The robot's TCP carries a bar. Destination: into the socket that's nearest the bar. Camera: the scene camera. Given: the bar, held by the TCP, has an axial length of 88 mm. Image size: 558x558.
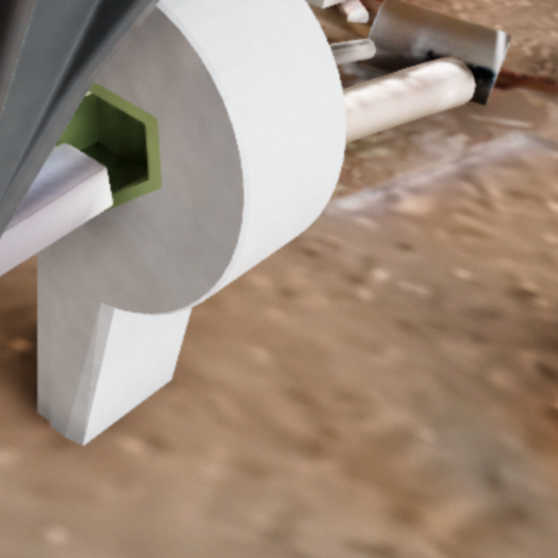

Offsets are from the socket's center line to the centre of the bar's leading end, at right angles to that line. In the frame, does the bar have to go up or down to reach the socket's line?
It has to go up in the frame.
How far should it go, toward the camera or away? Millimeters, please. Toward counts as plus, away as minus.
+2 mm
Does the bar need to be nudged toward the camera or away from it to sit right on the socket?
Toward it
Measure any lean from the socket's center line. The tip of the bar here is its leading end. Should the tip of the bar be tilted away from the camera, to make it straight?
Yes
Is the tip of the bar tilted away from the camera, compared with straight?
No
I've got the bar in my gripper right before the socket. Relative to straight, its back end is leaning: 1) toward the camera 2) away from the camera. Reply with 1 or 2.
2
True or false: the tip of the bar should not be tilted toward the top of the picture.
True
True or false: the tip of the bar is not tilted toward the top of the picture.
False
